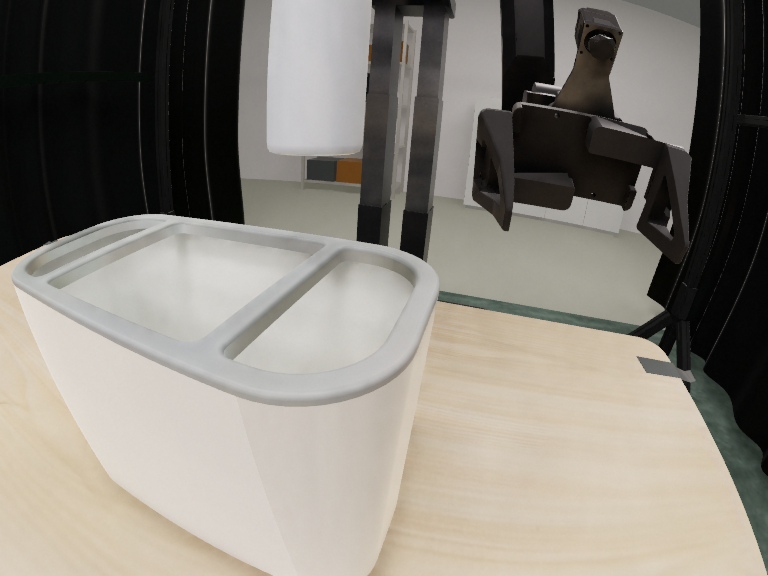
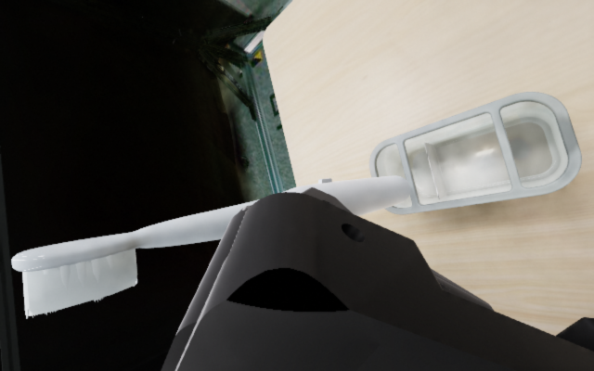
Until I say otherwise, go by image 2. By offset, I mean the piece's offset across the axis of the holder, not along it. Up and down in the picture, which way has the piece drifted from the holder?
Down

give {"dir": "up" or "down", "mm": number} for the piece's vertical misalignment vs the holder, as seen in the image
{"dir": "down", "mm": 12}

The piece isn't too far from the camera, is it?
No, it isn't.

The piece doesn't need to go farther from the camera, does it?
Yes, it does.

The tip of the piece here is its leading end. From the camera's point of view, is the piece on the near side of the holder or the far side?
The near side.
